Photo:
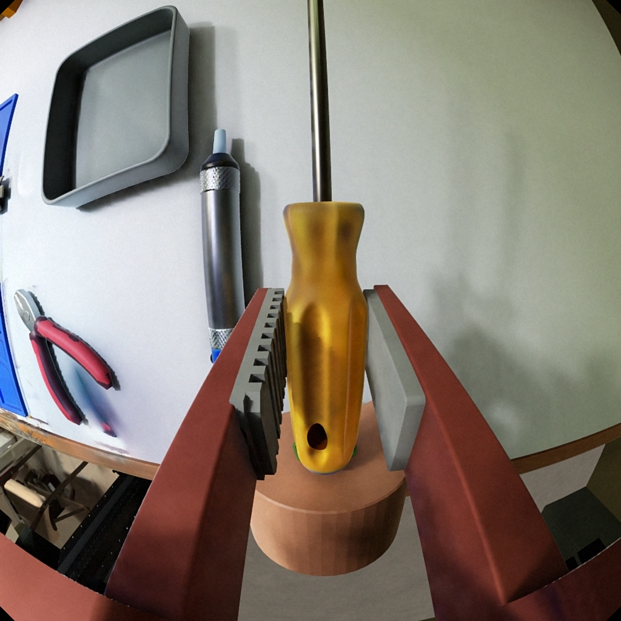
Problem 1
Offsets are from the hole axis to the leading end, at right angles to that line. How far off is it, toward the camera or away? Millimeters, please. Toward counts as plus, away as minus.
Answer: +12.2 mm
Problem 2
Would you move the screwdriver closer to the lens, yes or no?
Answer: No
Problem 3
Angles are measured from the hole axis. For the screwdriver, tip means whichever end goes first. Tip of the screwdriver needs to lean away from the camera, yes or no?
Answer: No
